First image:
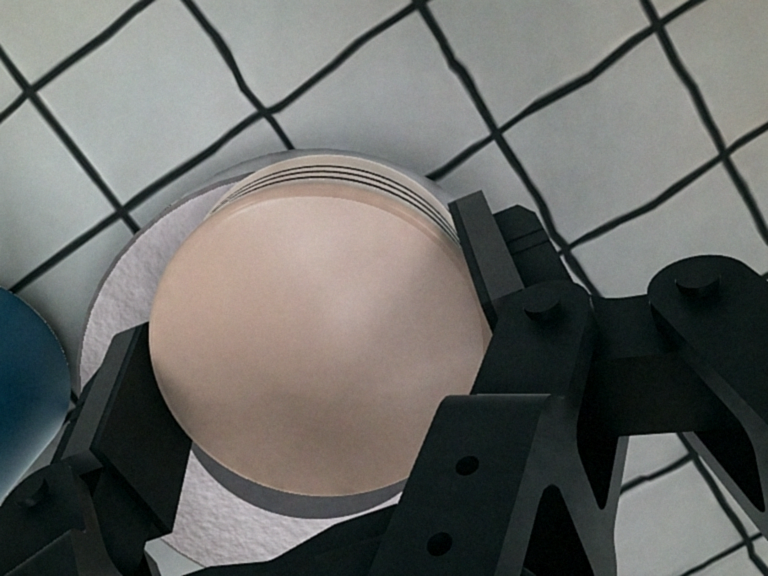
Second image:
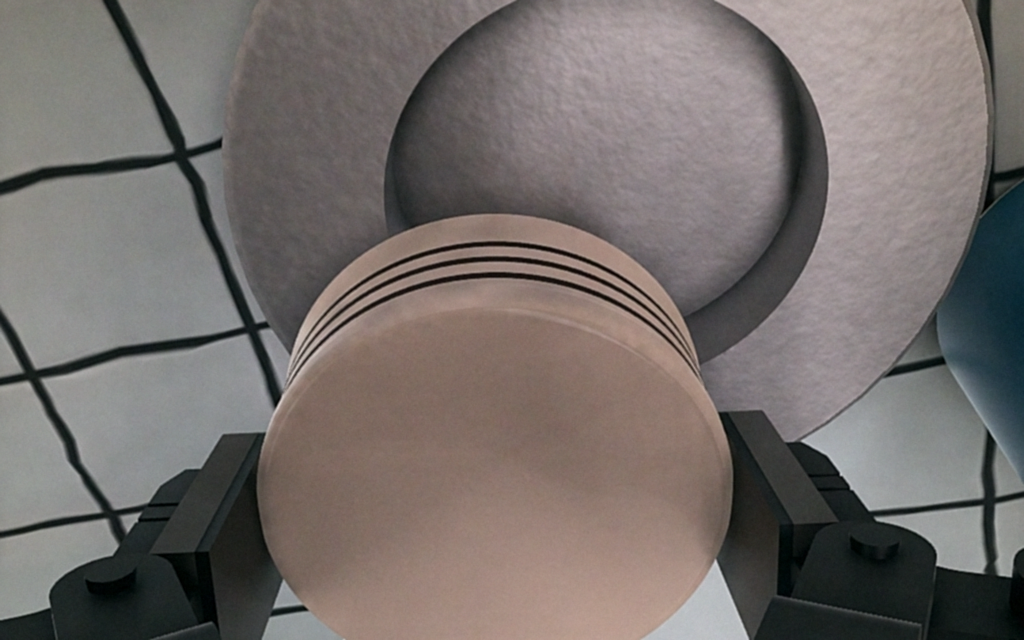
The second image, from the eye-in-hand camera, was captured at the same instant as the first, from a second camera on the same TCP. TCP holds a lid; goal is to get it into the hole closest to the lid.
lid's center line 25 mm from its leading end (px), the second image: [496, 505]
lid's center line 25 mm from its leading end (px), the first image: [321, 350]
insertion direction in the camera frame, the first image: [0.00, -0.31, 0.95]
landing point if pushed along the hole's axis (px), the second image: [495, 355]
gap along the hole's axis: 13.8 mm
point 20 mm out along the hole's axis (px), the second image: [616, 266]
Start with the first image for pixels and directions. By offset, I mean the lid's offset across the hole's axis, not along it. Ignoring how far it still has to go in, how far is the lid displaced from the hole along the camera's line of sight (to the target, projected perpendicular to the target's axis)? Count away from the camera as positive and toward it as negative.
-31.9 mm
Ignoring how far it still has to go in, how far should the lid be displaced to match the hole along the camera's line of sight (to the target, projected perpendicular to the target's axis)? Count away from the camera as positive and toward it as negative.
+31.9 mm
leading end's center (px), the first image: [331, 300]
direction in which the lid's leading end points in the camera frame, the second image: [-0.02, -0.47, 0.88]
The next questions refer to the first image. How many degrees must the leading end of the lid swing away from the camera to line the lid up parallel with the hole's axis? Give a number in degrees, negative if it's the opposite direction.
2.8
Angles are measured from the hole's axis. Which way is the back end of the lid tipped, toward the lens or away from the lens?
Away from the lens
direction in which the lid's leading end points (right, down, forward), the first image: [0.01, -0.36, 0.93]
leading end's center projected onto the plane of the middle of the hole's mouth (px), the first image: [335, 281]
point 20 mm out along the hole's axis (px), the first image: [304, 443]
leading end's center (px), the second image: [494, 403]
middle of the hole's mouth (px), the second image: [605, 205]
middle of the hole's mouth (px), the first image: [312, 402]
